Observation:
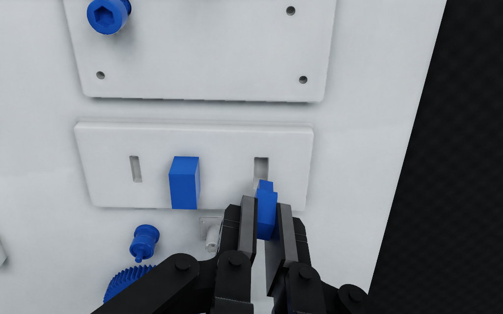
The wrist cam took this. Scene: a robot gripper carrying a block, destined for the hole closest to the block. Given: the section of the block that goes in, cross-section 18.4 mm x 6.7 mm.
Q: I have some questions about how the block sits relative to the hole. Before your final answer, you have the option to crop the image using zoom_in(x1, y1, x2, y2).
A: zoom_in(220, 150, 340, 270)
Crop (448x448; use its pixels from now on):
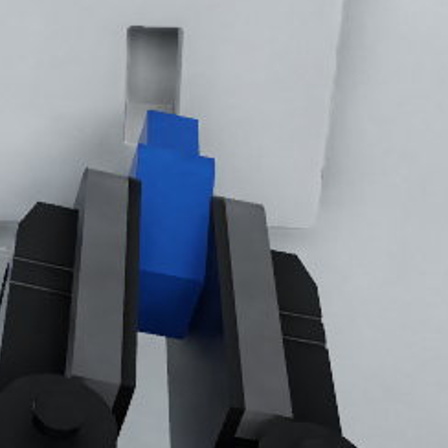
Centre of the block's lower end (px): (156, 168)
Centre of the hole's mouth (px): (153, 87)
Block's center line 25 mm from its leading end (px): (156, 300)
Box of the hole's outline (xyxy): [126, 28, 182, 143]
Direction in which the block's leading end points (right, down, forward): [0.02, -0.54, 0.84]
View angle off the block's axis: 38 degrees
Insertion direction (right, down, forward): [0.01, -0.53, 0.85]
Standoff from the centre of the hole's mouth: 11.9 mm
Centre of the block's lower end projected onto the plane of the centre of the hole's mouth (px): (154, 116)

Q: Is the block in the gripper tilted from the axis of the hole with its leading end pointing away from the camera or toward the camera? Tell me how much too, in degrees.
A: Toward, 1 degree

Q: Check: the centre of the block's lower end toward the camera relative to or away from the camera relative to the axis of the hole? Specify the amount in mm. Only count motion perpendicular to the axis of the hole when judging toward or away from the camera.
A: Away, 5.0 mm

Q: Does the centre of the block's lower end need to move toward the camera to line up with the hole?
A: Yes

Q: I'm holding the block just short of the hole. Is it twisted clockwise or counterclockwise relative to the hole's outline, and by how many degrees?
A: Clockwise, 13 degrees.

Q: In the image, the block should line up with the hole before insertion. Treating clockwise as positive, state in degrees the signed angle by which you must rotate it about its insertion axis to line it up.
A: -13°

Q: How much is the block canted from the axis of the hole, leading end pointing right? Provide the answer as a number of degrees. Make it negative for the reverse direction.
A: 1

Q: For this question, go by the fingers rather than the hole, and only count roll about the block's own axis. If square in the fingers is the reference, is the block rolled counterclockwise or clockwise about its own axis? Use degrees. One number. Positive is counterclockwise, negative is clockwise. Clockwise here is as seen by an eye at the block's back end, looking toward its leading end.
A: 1
